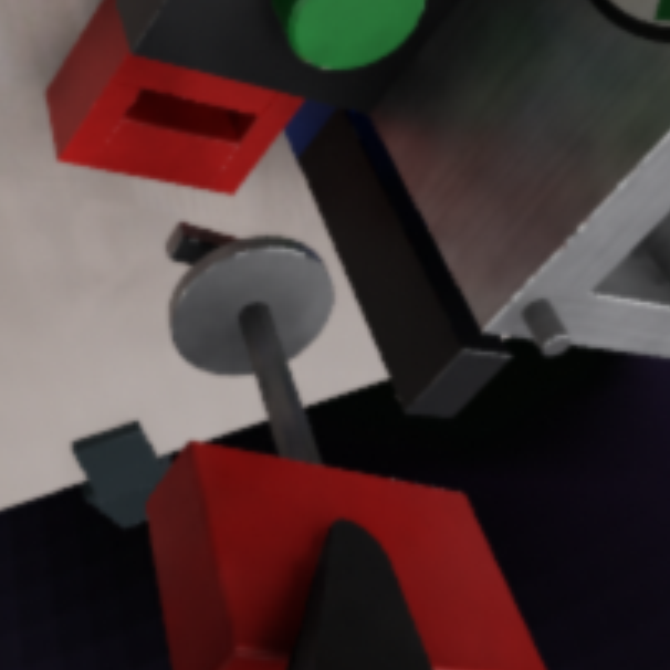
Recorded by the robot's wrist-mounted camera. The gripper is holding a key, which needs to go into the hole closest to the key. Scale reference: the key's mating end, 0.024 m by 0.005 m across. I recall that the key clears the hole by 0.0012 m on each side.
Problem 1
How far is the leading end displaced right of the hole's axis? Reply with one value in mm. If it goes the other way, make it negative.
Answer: -0.5
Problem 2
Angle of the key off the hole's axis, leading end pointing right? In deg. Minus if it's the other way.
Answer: 0
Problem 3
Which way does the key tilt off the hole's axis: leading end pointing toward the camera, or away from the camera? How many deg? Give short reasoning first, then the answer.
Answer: Leading end at (231, 243)
30 mm back along its center line: (281, 399)
If it were straight, that would be at (288, 418)
The difference has a component of 17.7 px toward the camera
At about 3.57 px/mm, that's 17.7 / 3.57 = 5.0 mm
Its tail end leans asin(5.0 / 30) = 10° that way, so its leading end points away from the camera
=> away, 10°
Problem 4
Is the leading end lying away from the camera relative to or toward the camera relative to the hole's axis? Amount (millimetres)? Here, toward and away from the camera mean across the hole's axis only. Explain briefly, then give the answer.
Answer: Leading end at (231, 243), hole at (193, 118)
Gap along the axis ≈ 33.6 mm
Pushed straight in, it lands at (183, 98)
Its miss has a component of 21.4 px toward the camera
Scale that way ≈ 3.5 px/mm
Offset = 21.4 / 3.5 = 6.1 mm
=> toward, 6.1 mm
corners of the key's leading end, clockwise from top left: (177, 216), (295, 250), (282, 269), (164, 236)
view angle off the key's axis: 46°
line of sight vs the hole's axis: 49°
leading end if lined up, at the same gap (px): (241, 263)
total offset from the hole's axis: 6.1 mm
